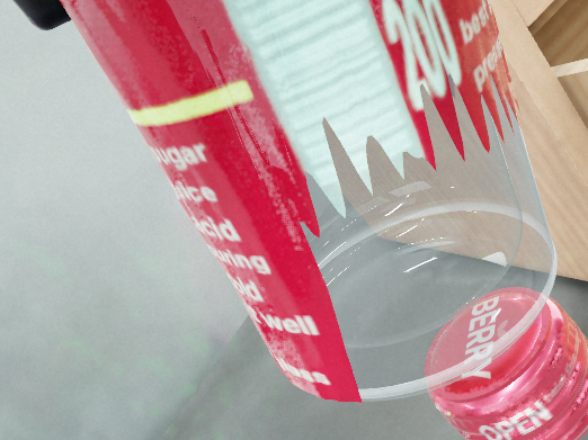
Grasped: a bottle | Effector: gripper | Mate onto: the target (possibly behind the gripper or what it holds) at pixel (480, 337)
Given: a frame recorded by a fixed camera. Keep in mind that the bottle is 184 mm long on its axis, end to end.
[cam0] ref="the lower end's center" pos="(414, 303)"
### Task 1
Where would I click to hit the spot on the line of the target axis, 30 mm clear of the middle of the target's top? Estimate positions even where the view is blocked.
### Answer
(373, 210)
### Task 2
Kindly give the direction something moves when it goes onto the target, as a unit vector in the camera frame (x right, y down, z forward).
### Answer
[0.61, 0.68, 0.40]
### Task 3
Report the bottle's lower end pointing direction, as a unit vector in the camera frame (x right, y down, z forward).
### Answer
[0.36, 0.77, 0.52]
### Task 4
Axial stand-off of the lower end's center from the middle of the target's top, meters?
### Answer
0.0065 m
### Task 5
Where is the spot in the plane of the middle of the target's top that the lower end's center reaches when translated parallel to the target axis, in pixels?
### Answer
(434, 326)
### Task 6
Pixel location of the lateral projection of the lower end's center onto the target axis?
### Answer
(459, 312)
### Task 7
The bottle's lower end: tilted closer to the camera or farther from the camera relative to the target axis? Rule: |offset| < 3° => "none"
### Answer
farther
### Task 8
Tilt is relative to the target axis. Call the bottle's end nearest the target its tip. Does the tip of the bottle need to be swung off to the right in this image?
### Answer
Yes.
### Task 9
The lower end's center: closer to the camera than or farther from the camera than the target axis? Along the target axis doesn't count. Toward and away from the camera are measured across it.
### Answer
farther
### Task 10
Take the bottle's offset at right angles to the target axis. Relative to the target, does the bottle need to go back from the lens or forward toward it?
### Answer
Forward toward the lens, 12.6 mm.
